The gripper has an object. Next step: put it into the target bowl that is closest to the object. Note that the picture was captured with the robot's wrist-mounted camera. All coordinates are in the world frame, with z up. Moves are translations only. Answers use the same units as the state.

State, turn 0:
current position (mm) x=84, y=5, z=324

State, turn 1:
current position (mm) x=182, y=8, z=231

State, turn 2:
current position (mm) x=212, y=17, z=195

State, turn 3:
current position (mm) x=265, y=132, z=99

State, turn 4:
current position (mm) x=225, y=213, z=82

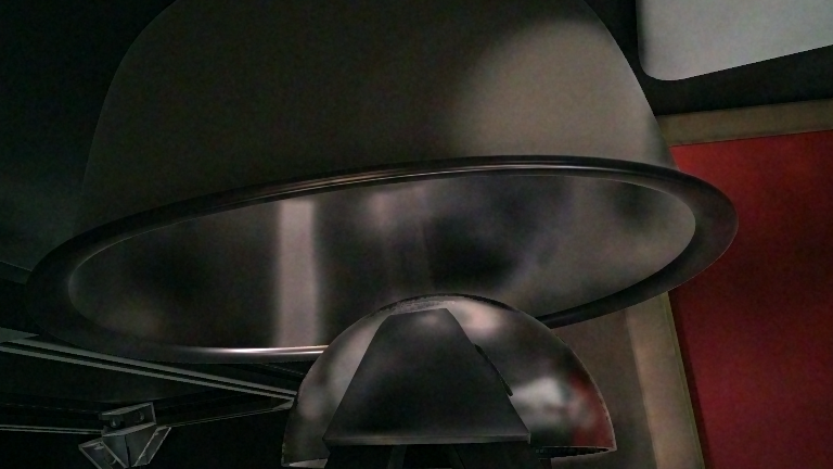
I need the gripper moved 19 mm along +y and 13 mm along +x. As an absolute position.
x=238, y=232, z=82
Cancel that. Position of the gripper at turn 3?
x=265, y=132, z=99
